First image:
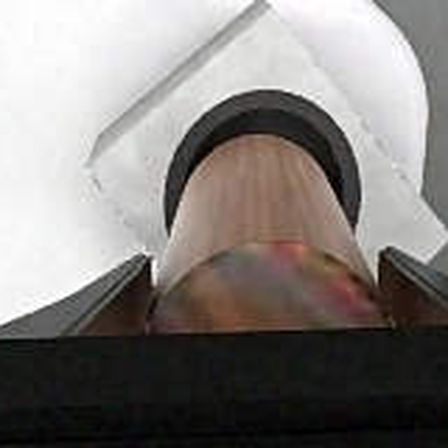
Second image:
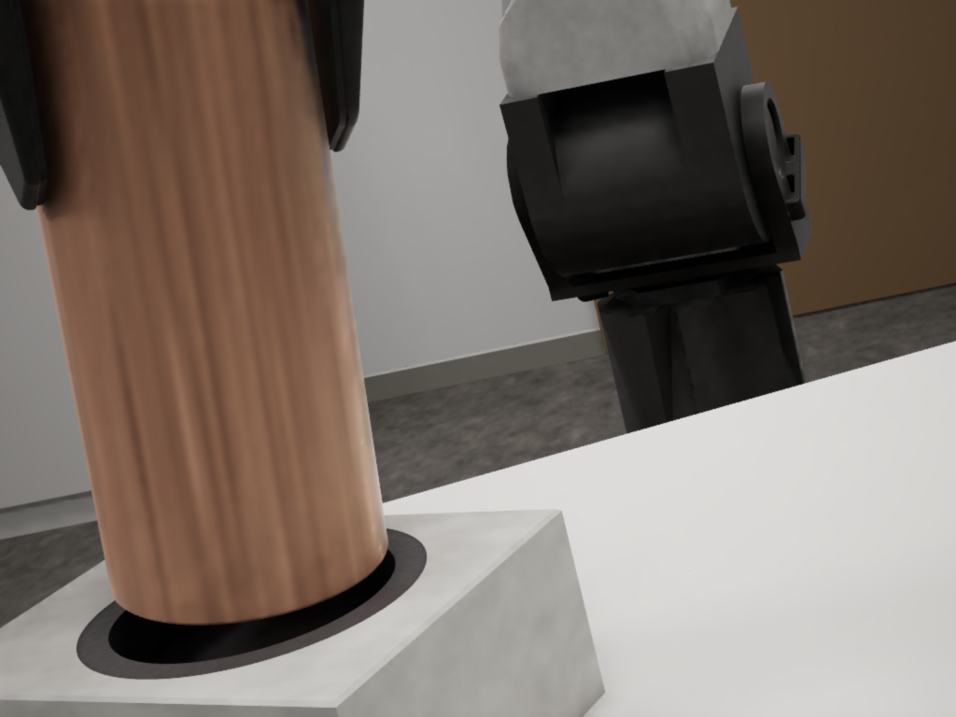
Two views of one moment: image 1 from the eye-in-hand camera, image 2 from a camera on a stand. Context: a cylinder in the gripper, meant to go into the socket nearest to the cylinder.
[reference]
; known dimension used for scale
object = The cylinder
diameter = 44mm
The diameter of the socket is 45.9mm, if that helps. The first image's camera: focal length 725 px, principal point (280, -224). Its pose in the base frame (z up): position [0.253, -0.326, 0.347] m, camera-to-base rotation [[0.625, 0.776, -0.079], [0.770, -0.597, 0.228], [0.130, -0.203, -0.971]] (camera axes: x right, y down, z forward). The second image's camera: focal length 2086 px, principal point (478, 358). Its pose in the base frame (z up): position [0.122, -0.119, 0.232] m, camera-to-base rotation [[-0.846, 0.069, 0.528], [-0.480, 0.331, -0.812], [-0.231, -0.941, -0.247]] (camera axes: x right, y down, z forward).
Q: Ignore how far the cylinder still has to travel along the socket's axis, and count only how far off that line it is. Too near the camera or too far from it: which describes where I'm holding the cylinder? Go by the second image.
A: Too far from it.

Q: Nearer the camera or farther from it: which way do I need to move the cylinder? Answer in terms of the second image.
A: Nearer the camera.

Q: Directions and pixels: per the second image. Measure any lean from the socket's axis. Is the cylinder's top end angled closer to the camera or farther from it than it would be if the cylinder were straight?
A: It's angled closer to the camera.

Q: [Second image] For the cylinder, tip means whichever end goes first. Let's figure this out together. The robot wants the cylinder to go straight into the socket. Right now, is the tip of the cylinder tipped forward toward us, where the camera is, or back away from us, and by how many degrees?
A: Back away from us, 4 degrees.

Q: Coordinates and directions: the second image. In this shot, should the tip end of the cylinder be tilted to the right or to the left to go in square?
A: It should be tilted to the right.

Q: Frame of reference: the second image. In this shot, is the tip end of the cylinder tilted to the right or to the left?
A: It's tilted to the left.
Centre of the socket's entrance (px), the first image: (264, 195)
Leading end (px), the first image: (257, 221)
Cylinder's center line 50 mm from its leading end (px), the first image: (262, 291)
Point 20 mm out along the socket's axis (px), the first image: (272, 223)
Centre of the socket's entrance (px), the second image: (252, 597)
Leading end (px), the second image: (250, 564)
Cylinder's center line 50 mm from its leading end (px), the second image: (198, 261)
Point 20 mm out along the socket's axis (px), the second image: (218, 478)
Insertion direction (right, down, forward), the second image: [0.23, 0.94, 0.25]
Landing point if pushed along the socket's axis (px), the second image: (255, 584)
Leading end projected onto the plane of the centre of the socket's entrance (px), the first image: (256, 217)

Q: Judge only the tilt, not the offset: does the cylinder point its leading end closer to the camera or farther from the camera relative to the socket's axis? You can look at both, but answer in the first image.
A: Farther

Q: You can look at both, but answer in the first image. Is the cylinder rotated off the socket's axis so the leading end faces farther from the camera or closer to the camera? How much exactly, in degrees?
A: Farther, 6°

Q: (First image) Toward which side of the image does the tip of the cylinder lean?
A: Right
